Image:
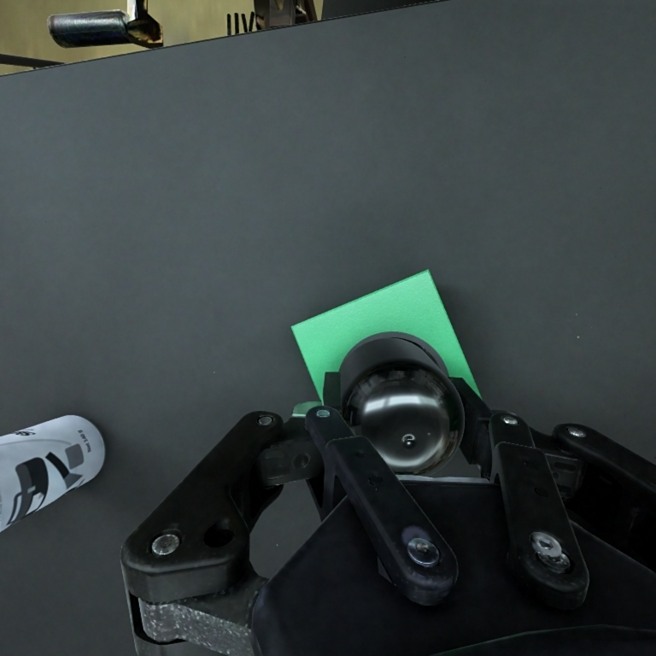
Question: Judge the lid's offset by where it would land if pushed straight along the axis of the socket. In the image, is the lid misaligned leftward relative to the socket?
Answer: Yes

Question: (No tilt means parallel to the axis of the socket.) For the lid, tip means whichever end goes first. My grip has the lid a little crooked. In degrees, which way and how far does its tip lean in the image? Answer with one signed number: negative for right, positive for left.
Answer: 8°

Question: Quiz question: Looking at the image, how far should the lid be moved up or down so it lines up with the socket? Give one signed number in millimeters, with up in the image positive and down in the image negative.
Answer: -1 mm

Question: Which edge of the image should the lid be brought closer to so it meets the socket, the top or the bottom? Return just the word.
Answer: bottom

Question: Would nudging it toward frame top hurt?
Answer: Yes

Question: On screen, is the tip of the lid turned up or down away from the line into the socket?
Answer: up

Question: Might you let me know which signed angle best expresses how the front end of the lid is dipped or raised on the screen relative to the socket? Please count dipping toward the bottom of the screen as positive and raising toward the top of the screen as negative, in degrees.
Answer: -10°

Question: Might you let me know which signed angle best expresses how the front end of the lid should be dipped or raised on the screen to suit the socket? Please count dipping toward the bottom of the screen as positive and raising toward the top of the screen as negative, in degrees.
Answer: +10°
